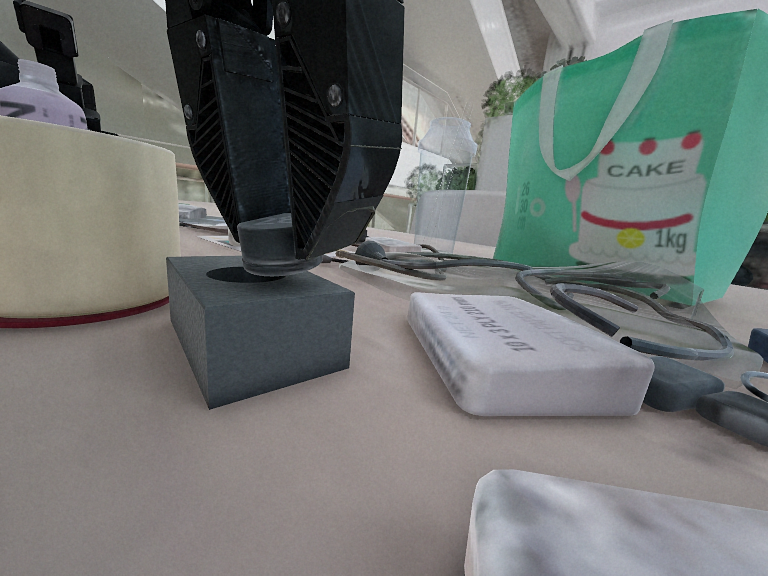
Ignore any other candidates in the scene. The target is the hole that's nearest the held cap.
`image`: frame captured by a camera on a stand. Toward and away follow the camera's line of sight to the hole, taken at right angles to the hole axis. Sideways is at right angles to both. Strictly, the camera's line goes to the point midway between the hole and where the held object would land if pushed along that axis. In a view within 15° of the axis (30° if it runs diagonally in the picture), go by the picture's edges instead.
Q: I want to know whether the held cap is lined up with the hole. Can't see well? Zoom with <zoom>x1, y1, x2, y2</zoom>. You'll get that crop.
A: <zoom>120, 120, 400, 400</zoom>
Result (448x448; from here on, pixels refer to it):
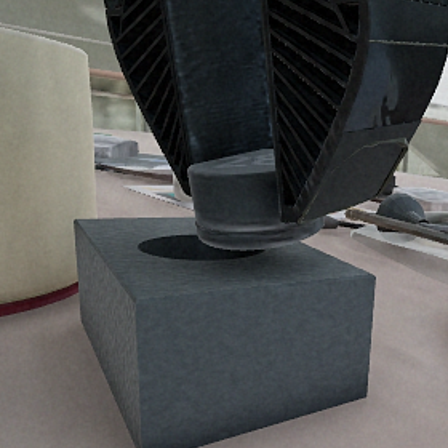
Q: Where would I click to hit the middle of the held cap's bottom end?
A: (263,228)
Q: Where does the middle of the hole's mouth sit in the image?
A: (205,246)
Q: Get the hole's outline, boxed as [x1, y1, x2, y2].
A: [137, 234, 266, 260]
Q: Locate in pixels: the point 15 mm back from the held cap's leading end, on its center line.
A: (254,169)
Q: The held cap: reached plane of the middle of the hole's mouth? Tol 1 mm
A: No
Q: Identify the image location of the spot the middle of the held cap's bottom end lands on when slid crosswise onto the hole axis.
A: (204,215)
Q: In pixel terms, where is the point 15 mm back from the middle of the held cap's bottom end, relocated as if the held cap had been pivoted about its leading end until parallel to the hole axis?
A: (264,167)
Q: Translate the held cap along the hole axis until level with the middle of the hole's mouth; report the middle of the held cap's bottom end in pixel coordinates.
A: (262,260)
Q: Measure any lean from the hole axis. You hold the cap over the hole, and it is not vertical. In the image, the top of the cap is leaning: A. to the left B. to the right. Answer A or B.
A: A
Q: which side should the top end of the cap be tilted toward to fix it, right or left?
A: right
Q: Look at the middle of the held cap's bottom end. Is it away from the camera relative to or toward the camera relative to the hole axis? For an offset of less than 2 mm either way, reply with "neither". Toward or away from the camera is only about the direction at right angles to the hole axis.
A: Toward
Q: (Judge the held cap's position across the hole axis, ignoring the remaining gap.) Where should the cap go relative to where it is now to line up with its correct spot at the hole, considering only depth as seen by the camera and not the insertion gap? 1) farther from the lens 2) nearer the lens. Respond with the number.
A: 1
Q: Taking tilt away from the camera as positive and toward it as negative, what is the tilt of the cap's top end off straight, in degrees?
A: -8°
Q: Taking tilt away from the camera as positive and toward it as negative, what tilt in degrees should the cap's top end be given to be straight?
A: +8°
